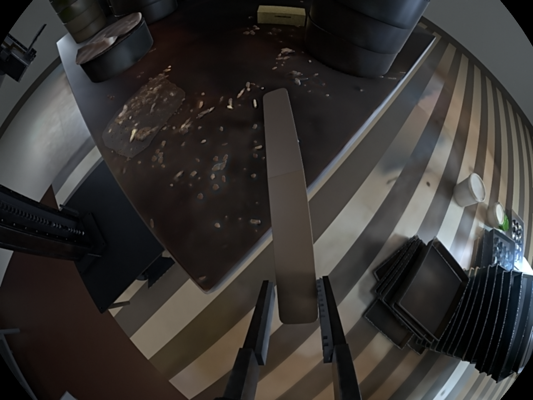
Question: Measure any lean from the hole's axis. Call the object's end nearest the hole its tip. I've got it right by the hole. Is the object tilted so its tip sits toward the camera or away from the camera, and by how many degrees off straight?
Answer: Tip away from the camera, 9°

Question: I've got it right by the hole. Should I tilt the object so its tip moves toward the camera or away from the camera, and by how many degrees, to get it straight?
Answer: Tip toward the camera, 9°

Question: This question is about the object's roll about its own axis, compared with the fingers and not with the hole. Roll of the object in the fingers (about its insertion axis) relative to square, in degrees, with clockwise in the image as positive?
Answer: -12°

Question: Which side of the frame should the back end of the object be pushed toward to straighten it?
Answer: Left

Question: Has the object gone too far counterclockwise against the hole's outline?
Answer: Yes
